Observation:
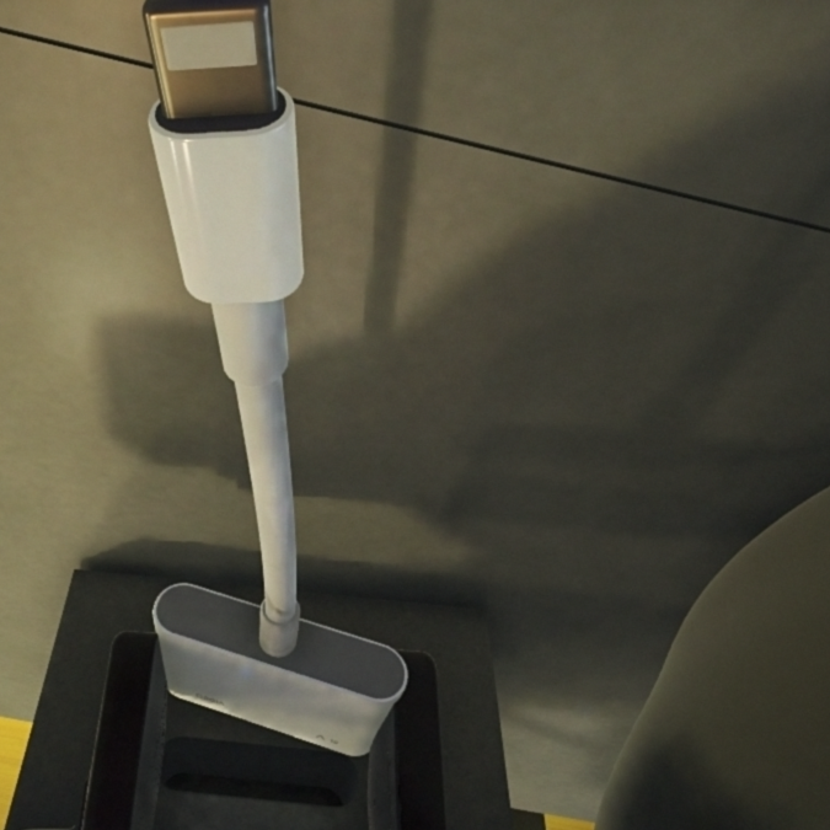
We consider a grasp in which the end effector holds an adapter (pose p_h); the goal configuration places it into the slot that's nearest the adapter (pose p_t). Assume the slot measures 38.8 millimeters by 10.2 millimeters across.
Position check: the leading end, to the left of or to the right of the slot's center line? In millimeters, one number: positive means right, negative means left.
0.2

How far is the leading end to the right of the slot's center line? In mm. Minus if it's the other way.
0.2

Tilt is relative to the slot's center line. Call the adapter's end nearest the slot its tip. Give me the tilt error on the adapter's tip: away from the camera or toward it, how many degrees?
Away from the camera, 3°

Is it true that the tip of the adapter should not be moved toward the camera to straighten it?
No

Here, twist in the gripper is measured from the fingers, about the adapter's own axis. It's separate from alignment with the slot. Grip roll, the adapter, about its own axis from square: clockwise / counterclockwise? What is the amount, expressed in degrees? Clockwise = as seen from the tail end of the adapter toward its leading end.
Clockwise, 14°

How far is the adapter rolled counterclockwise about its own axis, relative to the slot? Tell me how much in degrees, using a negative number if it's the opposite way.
-13

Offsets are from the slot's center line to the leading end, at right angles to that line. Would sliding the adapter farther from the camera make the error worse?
Yes

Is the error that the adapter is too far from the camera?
Yes

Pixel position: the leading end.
(268, 701)

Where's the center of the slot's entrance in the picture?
(257, 770)

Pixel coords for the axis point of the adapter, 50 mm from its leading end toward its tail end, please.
(292, 553)

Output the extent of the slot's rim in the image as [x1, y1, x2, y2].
[155, 736, 358, 807]

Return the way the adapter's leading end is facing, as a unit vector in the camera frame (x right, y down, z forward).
[-0.04, 0.61, 0.79]

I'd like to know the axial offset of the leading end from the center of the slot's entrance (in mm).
25.5 mm

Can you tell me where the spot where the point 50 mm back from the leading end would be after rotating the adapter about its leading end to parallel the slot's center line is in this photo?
(295, 533)

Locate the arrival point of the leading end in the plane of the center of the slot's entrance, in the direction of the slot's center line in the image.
(260, 755)
